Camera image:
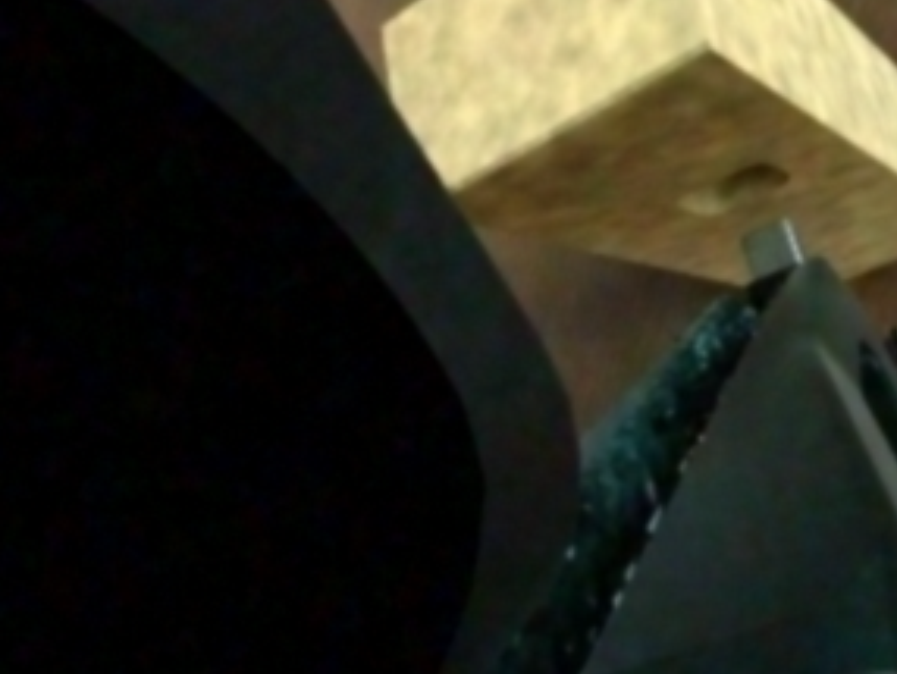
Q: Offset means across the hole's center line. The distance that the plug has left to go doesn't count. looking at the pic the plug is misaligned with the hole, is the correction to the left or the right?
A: to the left

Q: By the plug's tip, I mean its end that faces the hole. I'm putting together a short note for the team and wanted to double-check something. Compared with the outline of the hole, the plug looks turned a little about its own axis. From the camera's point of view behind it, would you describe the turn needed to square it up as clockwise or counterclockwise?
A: Counterclockwise

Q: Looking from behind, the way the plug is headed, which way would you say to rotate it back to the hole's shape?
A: Counterclockwise.

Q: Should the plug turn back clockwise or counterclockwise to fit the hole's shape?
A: counterclockwise

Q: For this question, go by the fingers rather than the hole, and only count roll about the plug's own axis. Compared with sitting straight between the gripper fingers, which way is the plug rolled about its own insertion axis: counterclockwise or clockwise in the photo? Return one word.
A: clockwise

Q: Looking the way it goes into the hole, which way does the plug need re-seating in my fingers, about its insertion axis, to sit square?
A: Counterclockwise

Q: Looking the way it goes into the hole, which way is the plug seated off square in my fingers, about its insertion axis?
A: Clockwise

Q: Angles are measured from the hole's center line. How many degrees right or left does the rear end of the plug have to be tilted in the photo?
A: 4.7° left.

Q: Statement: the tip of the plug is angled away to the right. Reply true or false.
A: false
